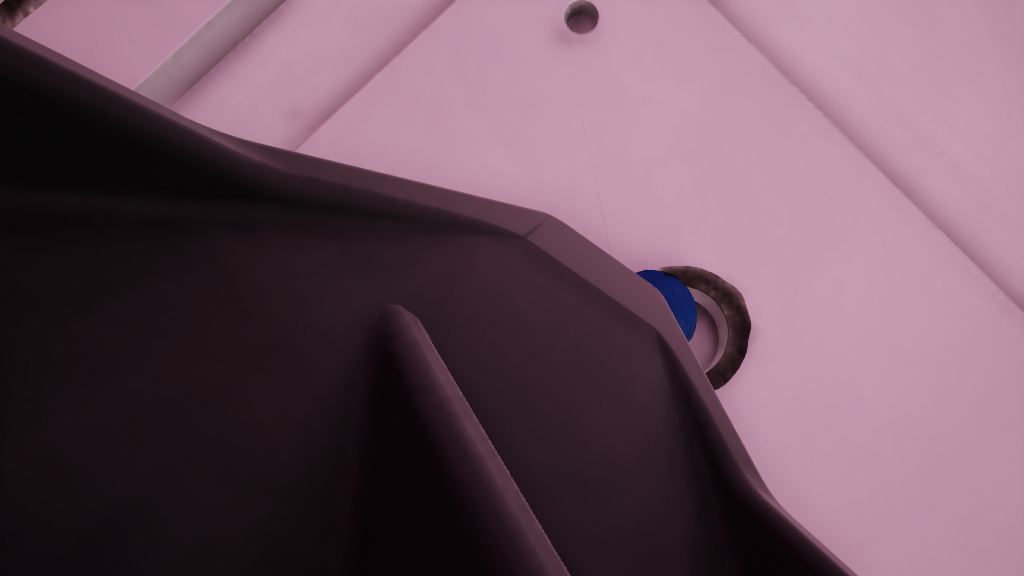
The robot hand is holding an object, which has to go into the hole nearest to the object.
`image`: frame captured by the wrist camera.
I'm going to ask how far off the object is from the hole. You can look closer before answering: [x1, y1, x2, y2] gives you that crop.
[520, 180, 760, 420]
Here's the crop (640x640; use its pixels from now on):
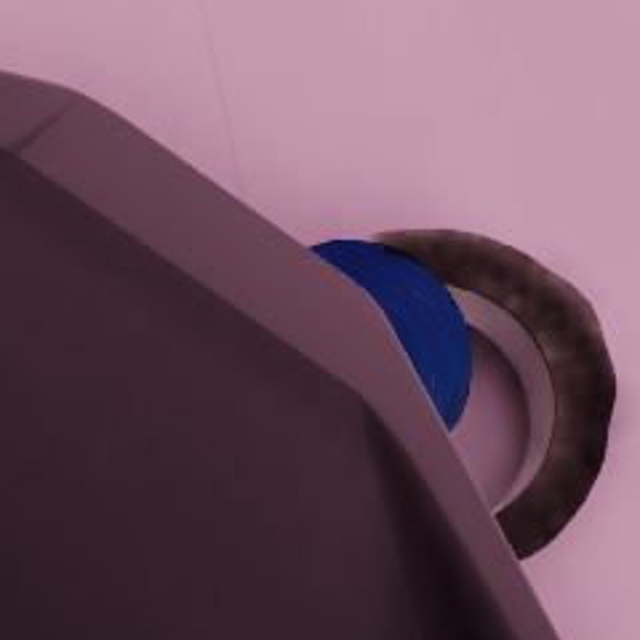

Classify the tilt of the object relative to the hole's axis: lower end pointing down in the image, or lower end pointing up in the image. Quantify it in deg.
Hard to tell from this view: somewhere between 37° up and 9° up. A closer look or another angle would help.

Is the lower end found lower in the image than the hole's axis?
No

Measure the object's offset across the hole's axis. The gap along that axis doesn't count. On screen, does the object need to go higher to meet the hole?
No

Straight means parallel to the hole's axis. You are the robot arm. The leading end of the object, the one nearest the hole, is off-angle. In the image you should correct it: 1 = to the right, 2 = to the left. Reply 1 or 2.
2

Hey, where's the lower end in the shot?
[359, 355]

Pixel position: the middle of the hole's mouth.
[431, 405]

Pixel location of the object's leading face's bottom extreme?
[370, 474]

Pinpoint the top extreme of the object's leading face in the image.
[348, 236]

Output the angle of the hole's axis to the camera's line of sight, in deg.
6°

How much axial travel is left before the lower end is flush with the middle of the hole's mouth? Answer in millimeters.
Unclear from nearly end-on: about 0 to 7 mm. A look from the side would help.

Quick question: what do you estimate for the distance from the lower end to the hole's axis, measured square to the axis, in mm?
3.0 mm
